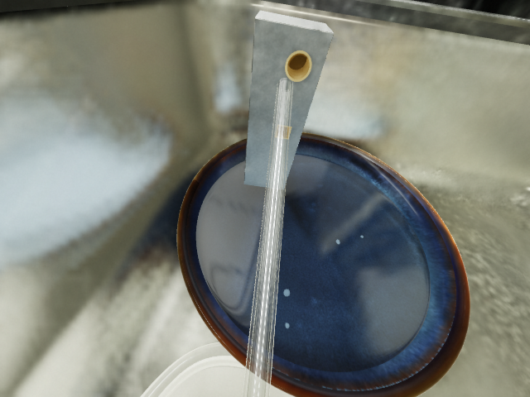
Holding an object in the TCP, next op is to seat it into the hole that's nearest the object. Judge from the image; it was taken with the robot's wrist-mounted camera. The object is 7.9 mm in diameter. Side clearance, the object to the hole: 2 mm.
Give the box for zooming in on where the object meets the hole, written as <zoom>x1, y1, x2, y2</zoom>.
<zoom>250, 30, 350, 130</zoom>
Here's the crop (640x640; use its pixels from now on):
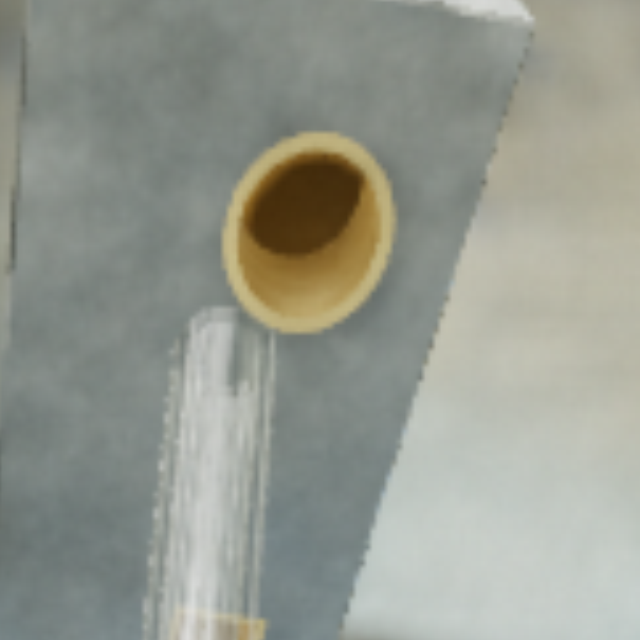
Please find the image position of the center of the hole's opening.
(307, 237)
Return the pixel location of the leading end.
(225, 352)
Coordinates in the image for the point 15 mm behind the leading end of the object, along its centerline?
(210, 508)
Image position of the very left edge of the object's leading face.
(174, 357)
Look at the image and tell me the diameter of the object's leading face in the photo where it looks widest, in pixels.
103
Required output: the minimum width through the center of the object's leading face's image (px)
92
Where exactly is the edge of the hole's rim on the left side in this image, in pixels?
(237, 253)
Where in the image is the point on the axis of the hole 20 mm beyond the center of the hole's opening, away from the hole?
(321, 322)
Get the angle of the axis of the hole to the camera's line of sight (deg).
15.4
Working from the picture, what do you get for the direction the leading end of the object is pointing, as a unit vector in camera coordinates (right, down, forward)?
[0.11, -0.95, 0.31]
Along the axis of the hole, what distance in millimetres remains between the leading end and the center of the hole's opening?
18.0 mm
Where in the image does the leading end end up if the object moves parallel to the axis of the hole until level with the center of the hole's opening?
(224, 274)
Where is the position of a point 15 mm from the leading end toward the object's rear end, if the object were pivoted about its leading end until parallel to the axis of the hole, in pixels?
(226, 434)
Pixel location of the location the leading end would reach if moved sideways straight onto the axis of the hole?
(319, 313)
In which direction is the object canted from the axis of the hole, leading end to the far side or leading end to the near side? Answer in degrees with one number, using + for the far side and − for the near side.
-20.8
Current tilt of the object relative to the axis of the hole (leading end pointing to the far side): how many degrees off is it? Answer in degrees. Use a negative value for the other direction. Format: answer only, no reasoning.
-20.8
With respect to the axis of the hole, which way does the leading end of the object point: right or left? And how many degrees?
6.7° right
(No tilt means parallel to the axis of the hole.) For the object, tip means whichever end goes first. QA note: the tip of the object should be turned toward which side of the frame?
Left
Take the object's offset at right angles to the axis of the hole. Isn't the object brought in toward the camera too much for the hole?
No
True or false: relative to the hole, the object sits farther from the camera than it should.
True
